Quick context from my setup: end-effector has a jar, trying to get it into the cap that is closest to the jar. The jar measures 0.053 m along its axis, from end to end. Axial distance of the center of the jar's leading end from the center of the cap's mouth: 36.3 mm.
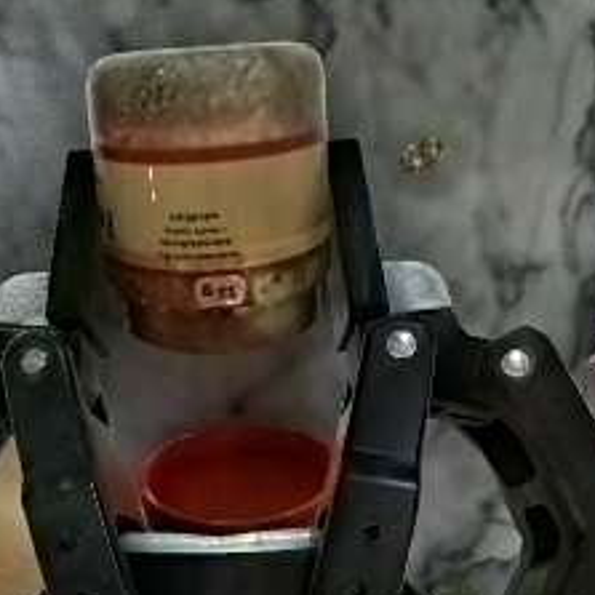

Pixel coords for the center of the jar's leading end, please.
(222, 310)
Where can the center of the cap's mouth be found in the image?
(239, 468)
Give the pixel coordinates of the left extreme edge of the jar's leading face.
(125, 315)
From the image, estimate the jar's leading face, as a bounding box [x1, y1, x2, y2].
[125, 276, 319, 354]
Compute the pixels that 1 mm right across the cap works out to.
4.7
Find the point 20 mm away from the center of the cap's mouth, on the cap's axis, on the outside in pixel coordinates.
(232, 388)
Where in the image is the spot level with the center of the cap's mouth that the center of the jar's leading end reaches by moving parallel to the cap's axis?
(235, 461)
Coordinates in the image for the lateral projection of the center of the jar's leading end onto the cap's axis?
(226, 315)
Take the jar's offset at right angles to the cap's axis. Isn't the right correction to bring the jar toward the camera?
Yes
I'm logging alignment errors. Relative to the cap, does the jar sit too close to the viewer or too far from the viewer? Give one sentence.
It sits too far from the viewer.
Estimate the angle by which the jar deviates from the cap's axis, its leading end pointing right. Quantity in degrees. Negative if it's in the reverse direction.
0
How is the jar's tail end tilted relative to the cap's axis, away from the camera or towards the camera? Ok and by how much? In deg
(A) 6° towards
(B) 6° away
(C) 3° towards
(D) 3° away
A
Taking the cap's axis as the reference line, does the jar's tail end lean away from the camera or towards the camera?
Towards
